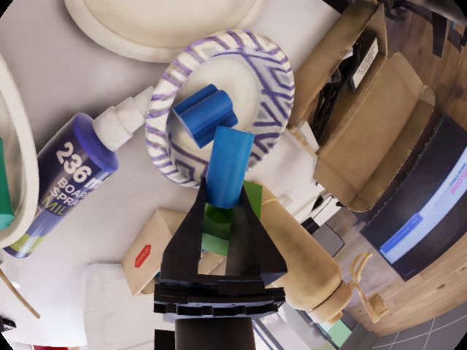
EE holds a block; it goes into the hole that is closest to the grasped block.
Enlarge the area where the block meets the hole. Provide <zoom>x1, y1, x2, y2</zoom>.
<zoom>100, 90, 320, 310</zoom>
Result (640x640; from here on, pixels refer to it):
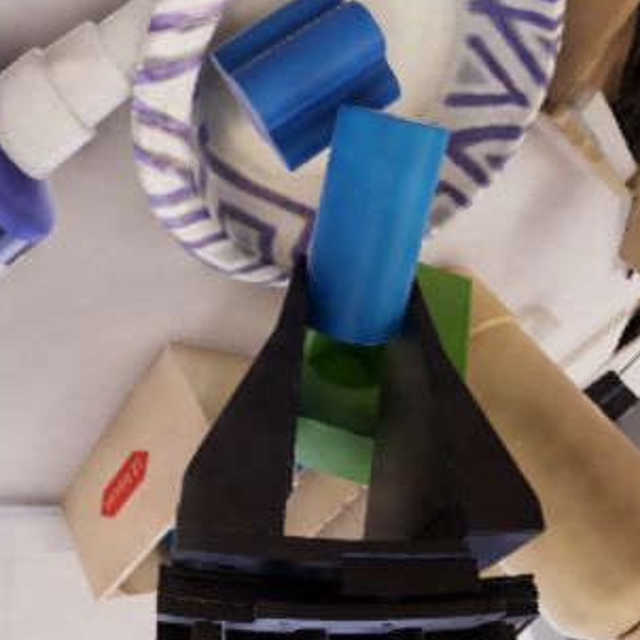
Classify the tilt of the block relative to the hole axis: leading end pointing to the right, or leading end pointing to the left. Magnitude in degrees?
5 degrees right
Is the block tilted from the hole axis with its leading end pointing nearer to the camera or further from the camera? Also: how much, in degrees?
20 degrees nearer
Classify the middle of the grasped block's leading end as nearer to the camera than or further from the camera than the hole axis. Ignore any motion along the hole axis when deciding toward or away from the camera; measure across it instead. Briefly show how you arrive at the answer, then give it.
Leading end at x=348, y=321, hole at x=350, y=352
Gap along the axis ≈ 28.2 mm
Pushed straight in, it lands at x=328, y=381
Its miss has a component of 34.3 px nearer to the camera
Scale that way ≈ 2.25 px/mm
Offset = 34.3 / 2.25 = 15.2 mm
So: nearer
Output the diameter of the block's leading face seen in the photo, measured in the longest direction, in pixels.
103
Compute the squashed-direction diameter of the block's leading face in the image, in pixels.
40
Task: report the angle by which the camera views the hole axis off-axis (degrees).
44
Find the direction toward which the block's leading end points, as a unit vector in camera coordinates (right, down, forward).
[-0.22, 0.94, 0.26]
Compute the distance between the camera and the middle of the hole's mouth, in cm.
19.1 cm
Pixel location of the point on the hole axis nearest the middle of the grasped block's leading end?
x=371, y=292
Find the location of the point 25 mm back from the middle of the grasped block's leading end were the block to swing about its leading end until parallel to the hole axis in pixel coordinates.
x=370, y=253
